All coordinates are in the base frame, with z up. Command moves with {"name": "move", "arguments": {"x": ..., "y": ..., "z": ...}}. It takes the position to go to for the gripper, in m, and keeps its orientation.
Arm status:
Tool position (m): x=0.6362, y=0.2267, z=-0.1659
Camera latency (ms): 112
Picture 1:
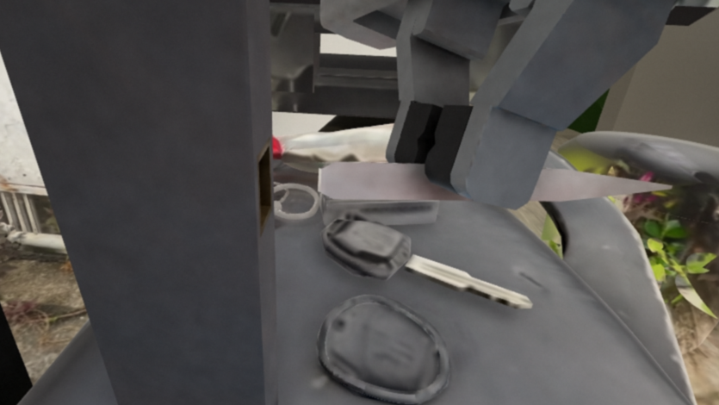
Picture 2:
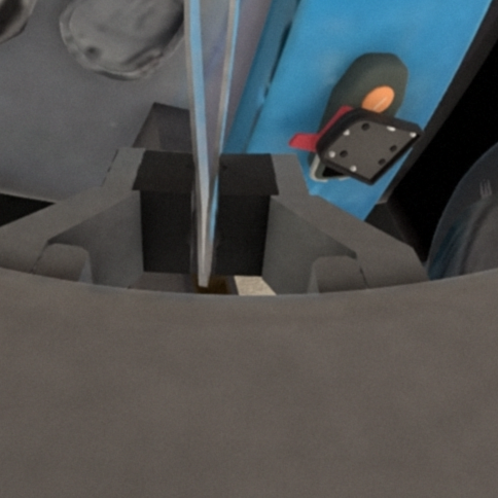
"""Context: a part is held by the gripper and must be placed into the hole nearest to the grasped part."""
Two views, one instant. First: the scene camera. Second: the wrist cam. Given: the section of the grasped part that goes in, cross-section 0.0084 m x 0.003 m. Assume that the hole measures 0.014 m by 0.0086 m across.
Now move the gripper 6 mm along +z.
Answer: {"name": "move", "arguments": {"x": 0.6362, "y": 0.2267, "z": -0.1599}}
